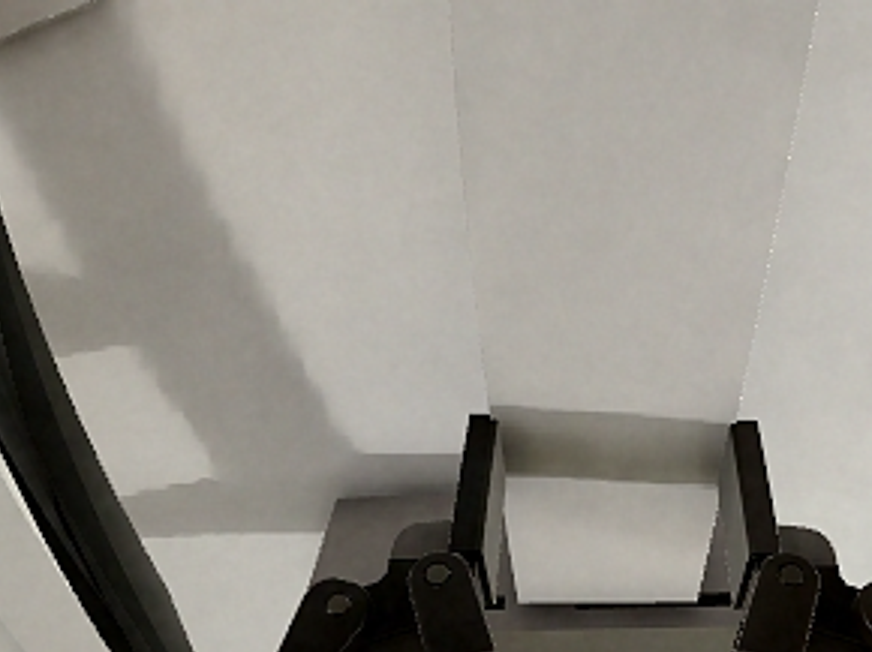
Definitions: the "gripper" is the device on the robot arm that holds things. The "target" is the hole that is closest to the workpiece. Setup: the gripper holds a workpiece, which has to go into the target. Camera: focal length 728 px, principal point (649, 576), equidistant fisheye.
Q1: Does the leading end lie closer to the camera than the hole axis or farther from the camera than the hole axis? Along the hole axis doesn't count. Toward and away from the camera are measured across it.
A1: closer
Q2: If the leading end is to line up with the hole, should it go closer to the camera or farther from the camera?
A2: farther
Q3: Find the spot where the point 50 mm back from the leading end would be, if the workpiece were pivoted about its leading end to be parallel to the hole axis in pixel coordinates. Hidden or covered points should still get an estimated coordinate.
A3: (611, 465)
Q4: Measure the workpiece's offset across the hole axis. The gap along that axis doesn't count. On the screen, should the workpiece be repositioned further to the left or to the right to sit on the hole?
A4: It should be repositioned further to the right.
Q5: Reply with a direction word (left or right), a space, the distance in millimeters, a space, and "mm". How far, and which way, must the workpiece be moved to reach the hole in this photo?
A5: right 17.3 mm
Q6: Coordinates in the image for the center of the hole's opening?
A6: (664, 600)
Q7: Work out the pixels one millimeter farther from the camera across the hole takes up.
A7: 2.4
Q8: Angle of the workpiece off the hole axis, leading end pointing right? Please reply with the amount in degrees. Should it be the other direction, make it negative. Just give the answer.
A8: -1
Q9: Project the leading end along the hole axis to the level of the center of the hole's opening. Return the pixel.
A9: (607, 604)
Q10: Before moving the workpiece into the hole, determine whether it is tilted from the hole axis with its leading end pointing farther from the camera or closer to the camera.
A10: farther
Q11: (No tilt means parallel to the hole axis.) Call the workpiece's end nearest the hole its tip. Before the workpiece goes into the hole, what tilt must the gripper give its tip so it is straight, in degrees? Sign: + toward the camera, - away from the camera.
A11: +9°
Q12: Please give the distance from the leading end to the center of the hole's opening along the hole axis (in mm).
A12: 4.0 mm
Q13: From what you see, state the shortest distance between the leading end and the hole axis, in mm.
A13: 17.6 mm
